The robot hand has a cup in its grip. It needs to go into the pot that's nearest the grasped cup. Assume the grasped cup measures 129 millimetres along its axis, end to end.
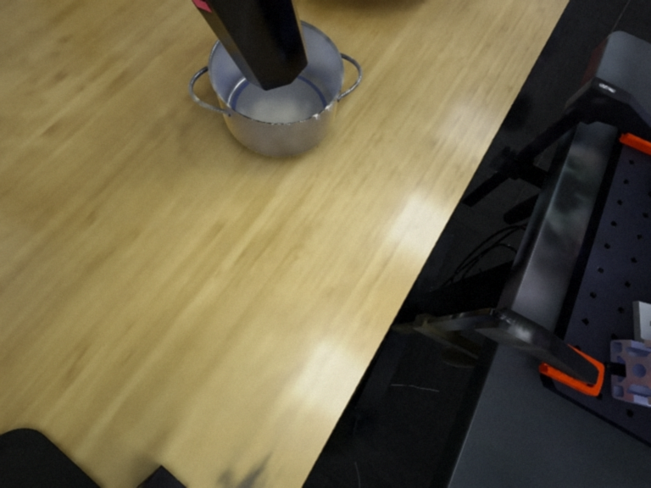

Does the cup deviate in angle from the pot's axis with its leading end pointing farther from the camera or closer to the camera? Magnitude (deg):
5.1 degrees closer

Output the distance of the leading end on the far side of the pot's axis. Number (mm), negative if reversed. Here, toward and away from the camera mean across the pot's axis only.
-10

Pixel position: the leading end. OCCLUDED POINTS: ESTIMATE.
(277, 64)

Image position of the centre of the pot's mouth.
(277, 66)

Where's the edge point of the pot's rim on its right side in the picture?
(342, 67)

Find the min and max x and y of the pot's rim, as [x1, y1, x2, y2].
[209, 16, 342, 122]

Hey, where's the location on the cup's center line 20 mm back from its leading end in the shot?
(267, 42)

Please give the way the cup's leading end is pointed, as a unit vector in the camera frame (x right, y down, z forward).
[0.24, 0.32, 0.92]

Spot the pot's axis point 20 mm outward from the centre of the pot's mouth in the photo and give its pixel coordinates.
(276, 46)

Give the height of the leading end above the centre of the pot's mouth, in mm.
12

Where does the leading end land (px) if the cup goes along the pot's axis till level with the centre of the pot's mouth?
(277, 76)

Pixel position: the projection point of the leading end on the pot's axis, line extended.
(276, 54)

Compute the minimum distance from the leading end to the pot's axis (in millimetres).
10
